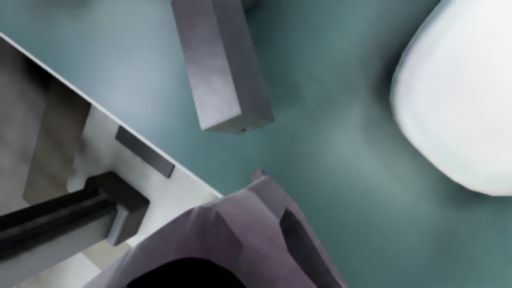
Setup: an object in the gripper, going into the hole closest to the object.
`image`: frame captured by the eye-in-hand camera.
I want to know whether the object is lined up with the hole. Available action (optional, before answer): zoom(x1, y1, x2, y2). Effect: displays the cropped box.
zoom(190, 100, 290, 200)
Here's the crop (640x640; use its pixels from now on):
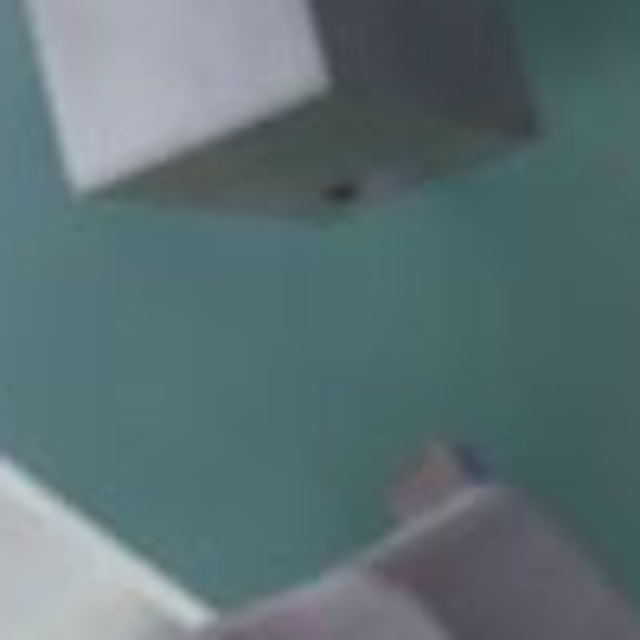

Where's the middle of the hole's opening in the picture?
(378, 180)

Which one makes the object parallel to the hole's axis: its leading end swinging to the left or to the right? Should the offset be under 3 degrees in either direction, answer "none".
right

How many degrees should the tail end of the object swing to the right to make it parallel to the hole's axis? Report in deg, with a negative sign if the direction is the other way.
-17.7

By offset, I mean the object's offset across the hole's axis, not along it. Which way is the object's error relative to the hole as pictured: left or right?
Left

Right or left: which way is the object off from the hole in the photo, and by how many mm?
Left, 1.7 mm

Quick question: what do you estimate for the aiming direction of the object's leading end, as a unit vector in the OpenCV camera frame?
[-0.53, -0.80, 0.27]

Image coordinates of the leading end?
(418, 460)

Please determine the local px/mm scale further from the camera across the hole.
4.6

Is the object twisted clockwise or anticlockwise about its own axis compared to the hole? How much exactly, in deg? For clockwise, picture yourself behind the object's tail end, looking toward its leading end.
Can't tell exactly from this view: somewhere between 4.0 degrees clockwise and 27.0 degrees anticlockwise. A closer look or another angle would help.

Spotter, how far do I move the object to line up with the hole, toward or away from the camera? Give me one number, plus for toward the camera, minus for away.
+2.9 mm

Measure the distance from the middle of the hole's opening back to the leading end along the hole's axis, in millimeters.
13.8 mm
